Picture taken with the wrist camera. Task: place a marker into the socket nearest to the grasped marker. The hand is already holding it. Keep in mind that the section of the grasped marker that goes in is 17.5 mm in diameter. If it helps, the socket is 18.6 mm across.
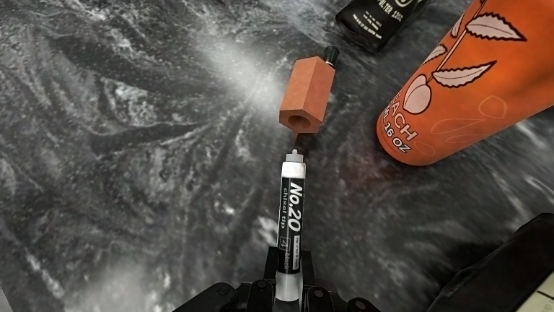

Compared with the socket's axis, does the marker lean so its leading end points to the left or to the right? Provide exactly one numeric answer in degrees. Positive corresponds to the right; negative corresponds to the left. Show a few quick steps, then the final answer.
Leading end at [295, 149]
50 mm back along its center line: [290, 217]
If it were straight, that would be at [275, 215]
The difference has a component of 15.9 px to the right
At about 1.45 px/mm, that's 15.9 / 1.45 = 11.0 mm
Its back end leans asin(11.0 / 50) = 13° that way, so its leading end points to the left
Final answer: -13
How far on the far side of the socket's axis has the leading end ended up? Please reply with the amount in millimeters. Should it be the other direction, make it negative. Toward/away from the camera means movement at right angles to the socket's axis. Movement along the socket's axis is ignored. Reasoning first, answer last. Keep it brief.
Leading end at [295, 149], socket at [299, 122]
Gap along the axis ≈ 23.0 mm
Pushed straight in, it lands at [302, 122]
Its miss has a component of 0.2 px nearer to the camera
Scale that way ≈ 0.64 px/mm
Offset = 0.2 / 0.64 = 0.3 mm
Final answer: -0.3
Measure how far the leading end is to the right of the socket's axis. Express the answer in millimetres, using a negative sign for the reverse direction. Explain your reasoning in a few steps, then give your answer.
Leading end at [295, 149], socket at [299, 122]
Gap along the axis ≈ 23.0 mm
Pushed straight in, it lands at [302, 122]
Its miss has a component of 3.4 px to the right
Scale that way ≈ 1.28 px/mm
Offset = 3.4 / 1.28 = 2.7 mm
Final answer: 2.7
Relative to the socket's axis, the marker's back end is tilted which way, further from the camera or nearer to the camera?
further
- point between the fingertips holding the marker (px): [288, 263]
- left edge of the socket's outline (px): [287, 118]
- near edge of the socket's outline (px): [300, 116]
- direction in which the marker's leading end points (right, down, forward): [0.07, -0.99, 0.10]
